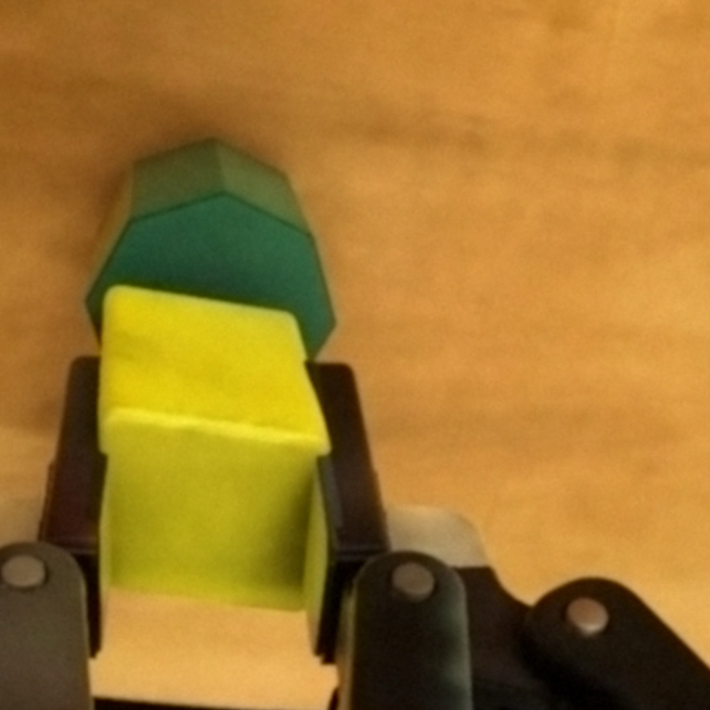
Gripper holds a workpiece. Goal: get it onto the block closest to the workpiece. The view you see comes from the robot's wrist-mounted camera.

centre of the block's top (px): (212, 315)
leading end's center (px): (199, 381)
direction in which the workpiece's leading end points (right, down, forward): [0.03, -0.41, 0.91]
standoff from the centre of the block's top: 8.5 mm

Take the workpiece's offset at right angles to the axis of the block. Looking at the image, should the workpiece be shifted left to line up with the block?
No

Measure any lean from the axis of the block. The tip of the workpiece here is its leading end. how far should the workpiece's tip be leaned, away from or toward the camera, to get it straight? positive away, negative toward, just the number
+5.1°

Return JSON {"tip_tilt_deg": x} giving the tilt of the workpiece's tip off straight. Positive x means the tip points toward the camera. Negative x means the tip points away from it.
{"tip_tilt_deg": 5.1}

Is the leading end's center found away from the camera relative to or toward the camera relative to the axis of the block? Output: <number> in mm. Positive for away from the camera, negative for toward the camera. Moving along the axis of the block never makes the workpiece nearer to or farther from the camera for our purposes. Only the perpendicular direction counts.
7.2

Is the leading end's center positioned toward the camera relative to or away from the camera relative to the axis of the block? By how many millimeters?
7.2 mm away
